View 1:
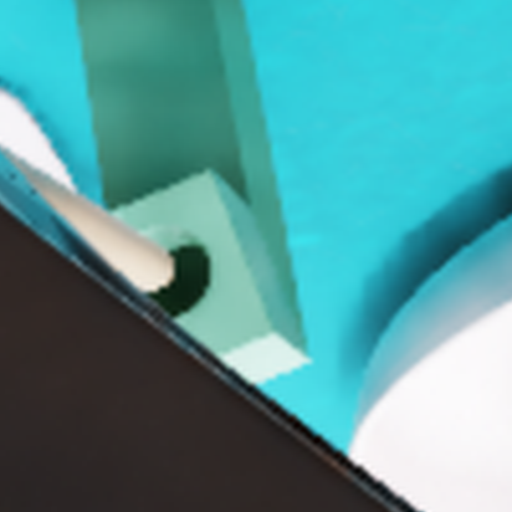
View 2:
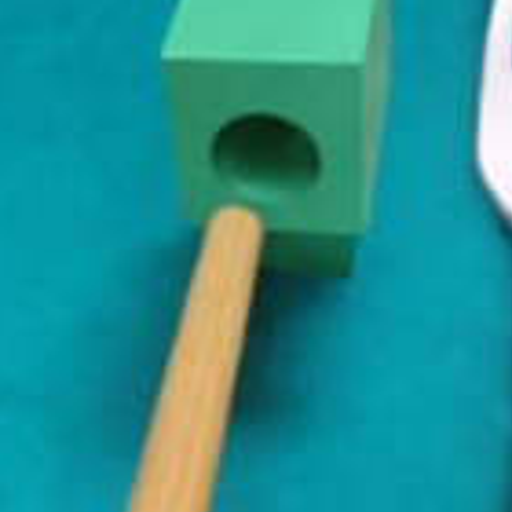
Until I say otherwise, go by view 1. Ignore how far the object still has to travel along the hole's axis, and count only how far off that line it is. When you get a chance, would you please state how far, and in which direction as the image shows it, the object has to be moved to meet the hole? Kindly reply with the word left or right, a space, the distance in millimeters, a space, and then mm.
left 1.2 mm

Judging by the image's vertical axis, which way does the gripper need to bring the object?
Up

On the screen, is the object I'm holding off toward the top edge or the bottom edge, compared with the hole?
bottom

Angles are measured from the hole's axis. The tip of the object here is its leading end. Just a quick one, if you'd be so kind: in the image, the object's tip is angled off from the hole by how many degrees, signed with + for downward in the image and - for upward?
-2°
